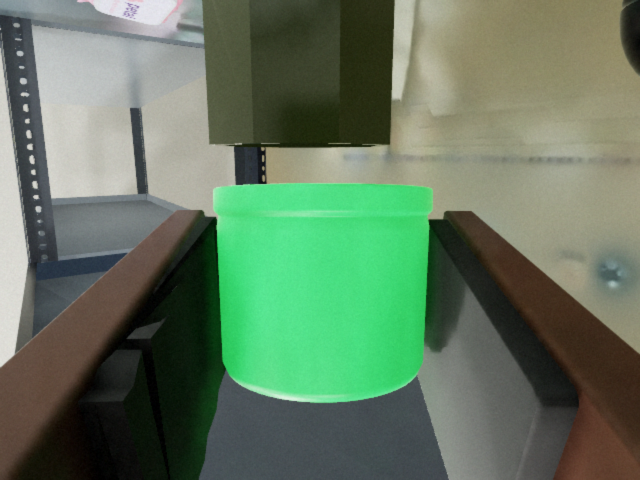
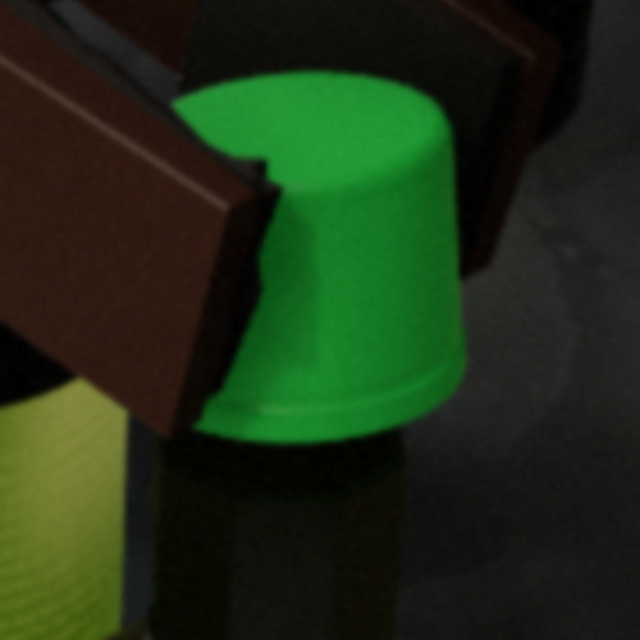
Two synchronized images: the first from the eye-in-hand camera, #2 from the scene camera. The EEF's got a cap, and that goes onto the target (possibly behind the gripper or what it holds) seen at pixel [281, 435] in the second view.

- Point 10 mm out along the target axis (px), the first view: [302, 217]
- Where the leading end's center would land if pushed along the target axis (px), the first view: [322, 146]
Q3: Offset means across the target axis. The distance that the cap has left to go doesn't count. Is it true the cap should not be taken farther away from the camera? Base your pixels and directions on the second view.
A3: Yes
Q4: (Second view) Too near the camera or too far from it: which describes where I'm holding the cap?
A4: Too far from it.
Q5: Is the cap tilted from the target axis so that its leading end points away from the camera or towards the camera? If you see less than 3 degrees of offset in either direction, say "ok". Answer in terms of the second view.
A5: Towards
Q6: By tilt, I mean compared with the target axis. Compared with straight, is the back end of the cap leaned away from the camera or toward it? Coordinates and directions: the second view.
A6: Away from the camera
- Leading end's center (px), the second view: [303, 370]
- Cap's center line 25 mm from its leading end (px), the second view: [292, 125]
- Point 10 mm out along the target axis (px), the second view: [287, 345]
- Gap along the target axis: 6.0 mm
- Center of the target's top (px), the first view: [302, 146]
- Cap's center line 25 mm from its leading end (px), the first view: [322, 360]
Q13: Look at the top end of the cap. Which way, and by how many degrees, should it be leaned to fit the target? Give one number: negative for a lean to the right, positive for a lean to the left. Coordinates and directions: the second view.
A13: -6°
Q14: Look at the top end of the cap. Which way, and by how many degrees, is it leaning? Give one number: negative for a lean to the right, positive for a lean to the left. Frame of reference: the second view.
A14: +6°
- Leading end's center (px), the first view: [322, 189]
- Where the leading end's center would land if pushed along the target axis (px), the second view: [300, 423]
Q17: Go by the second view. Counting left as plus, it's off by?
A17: -1.7 mm
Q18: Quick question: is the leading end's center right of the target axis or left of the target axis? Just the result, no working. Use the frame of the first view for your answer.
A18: Right
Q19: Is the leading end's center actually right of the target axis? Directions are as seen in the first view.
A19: Yes
